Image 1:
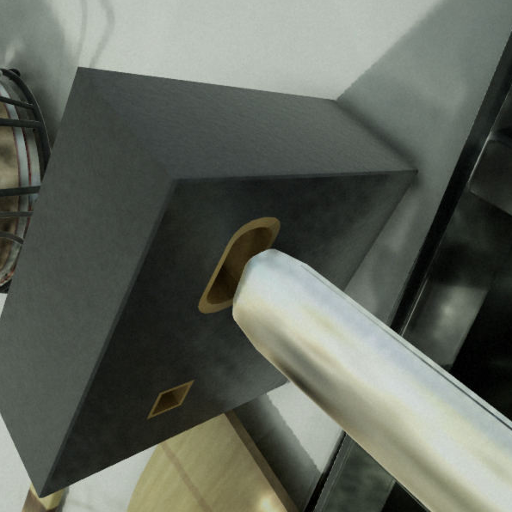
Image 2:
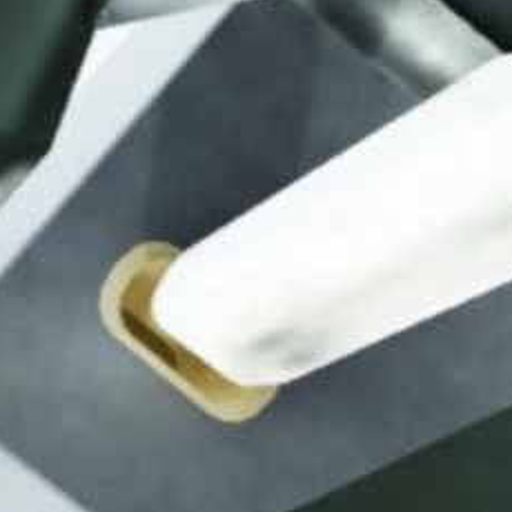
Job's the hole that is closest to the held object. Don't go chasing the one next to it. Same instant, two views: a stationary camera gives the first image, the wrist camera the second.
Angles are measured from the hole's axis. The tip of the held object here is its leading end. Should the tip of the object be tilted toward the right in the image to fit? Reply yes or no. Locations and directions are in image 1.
yes
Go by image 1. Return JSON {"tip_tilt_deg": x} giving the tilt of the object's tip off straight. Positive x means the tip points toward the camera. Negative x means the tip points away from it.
{"tip_tilt_deg": -3.2}
